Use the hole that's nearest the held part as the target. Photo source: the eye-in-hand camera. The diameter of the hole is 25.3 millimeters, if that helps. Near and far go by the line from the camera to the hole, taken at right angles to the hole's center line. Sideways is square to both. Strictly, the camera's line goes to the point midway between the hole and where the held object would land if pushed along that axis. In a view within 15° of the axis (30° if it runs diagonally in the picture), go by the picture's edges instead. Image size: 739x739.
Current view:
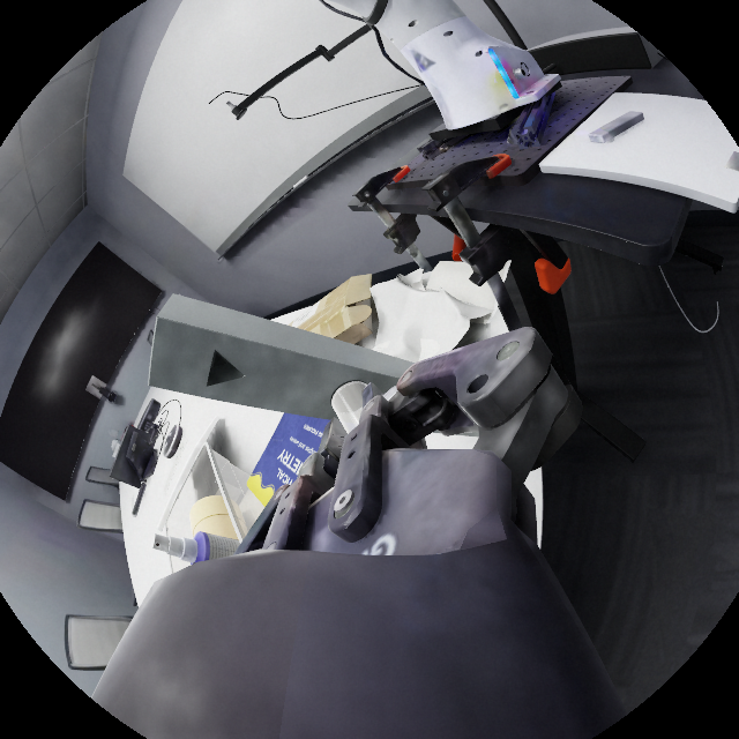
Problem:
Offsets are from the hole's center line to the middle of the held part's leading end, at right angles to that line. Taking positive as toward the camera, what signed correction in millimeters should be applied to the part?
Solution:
-2.4 mm

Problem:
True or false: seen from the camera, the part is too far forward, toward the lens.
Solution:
True
